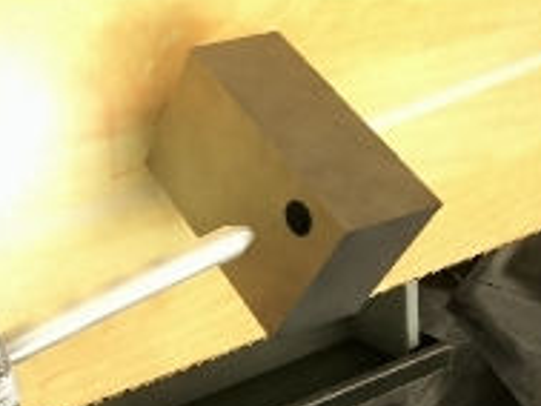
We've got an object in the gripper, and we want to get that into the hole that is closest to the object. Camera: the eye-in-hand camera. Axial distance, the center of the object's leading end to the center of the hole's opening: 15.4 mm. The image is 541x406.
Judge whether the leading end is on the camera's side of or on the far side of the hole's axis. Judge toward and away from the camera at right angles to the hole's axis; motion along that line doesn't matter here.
Camera's side

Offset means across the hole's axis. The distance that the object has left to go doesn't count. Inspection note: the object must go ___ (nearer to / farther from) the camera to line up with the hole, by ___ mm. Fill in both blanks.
Farther from, 3 mm

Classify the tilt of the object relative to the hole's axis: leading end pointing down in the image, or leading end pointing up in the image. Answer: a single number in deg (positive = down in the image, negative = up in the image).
-8

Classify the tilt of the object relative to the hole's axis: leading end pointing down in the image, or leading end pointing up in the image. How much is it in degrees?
Up, 8 degrees

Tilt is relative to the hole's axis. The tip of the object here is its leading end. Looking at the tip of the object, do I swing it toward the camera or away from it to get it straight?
Away

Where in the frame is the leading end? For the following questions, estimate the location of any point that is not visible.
(248, 233)

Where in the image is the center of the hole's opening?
(298, 218)

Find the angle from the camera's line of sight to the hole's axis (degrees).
51 degrees
